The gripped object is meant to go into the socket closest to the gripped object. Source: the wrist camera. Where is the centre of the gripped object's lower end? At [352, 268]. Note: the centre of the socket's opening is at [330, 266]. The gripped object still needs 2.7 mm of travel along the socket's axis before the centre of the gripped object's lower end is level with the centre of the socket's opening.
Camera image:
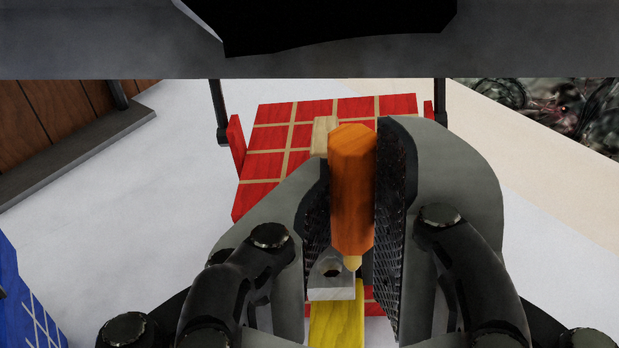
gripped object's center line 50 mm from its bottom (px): [352, 161]
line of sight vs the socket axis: 40°
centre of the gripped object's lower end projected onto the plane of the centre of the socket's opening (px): [353, 273]
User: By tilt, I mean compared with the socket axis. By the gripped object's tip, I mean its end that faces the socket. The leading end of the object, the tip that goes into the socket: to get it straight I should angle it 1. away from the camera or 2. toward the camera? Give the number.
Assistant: 2
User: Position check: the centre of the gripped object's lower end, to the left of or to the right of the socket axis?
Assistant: right
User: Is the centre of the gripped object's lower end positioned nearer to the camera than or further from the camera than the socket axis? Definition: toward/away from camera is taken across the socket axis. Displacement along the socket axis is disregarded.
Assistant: nearer
